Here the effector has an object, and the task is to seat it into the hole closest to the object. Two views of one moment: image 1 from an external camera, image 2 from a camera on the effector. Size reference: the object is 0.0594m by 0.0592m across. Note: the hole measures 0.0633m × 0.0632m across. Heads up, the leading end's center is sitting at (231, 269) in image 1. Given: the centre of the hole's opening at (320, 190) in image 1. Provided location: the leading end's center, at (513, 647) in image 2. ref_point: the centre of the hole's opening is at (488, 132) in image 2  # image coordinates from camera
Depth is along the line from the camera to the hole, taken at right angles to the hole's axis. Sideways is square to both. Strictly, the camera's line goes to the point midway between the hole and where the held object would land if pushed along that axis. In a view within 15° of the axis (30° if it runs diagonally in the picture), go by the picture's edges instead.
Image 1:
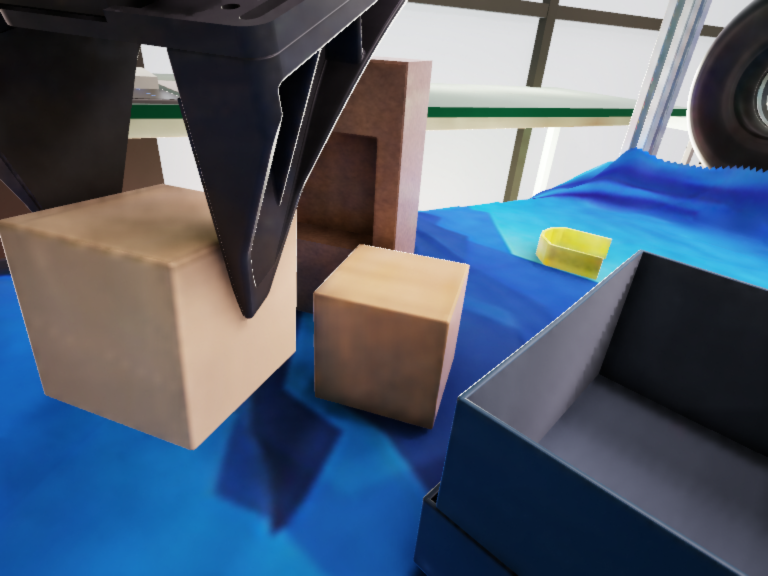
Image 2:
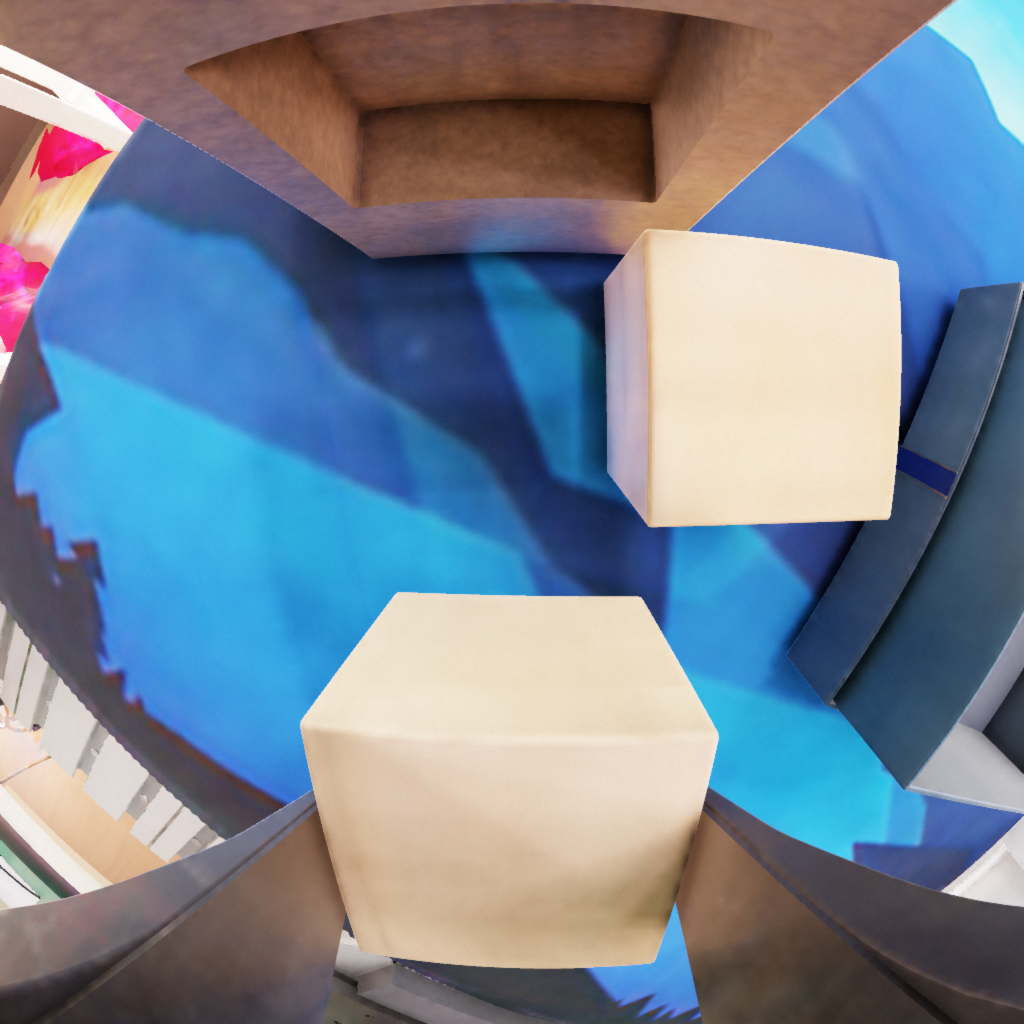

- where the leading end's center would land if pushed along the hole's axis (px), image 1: (326, 207)

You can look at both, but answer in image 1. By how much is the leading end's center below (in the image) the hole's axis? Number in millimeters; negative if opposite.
9.4
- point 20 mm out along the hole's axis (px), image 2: (487, 254)
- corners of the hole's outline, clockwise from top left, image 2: (179, 69), (778, 33), (655, 203), (354, 208)
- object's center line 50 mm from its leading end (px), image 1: (126, 325)
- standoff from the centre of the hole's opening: 85.8 mm

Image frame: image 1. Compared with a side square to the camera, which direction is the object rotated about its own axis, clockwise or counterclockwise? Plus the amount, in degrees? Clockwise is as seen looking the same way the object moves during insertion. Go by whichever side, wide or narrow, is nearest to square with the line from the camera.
clockwise, 34.6 degrees
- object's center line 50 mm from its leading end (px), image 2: (511, 840)

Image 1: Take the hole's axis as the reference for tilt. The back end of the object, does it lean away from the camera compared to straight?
No

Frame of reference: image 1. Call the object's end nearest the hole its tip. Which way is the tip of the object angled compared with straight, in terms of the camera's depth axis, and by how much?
Away from the camera, 2.4°
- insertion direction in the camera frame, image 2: [0.00, -0.97, -0.25]
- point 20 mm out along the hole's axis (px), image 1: (303, 200)
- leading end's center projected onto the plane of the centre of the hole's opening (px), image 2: (515, 155)

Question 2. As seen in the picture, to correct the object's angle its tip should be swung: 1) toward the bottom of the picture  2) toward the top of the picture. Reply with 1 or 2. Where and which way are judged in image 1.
2

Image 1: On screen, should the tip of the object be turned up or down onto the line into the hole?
up
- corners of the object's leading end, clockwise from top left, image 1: (161, 182), (298, 208), (296, 351), (177, 317)

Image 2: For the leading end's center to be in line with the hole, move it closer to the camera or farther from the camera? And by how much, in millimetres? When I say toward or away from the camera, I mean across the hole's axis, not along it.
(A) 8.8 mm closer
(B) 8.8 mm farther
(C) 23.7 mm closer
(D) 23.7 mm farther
A

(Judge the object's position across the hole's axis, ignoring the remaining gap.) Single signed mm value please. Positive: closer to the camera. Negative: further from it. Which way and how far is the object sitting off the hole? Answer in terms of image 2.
-8.8

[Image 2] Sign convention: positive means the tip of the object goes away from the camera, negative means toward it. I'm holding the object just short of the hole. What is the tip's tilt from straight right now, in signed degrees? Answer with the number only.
4.3

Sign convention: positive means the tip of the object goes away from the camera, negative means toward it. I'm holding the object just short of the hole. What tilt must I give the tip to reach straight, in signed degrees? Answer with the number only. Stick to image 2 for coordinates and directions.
-4.3
